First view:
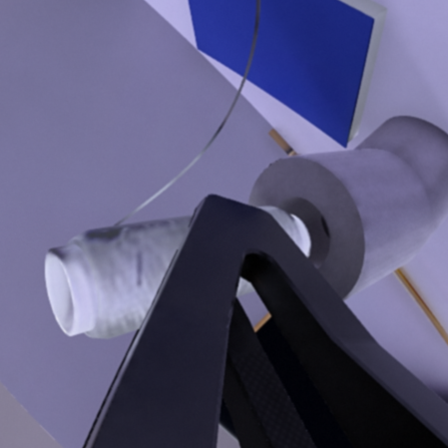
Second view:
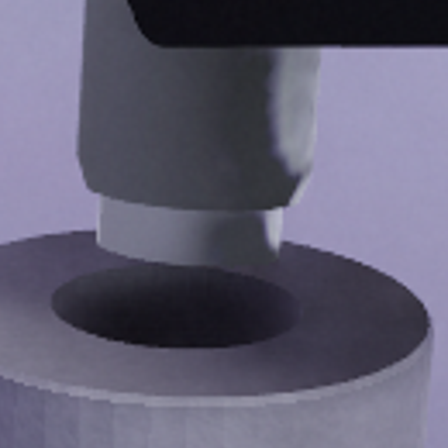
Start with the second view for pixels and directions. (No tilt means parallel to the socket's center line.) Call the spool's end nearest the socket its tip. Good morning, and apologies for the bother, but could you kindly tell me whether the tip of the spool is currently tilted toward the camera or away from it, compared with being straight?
Toward

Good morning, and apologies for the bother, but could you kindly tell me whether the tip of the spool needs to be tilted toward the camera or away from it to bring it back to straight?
Away

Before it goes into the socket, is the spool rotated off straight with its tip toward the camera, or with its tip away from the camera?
It's rotated with its tip toward the camera.

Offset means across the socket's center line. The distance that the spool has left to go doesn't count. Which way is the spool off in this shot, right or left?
It's off to the right.
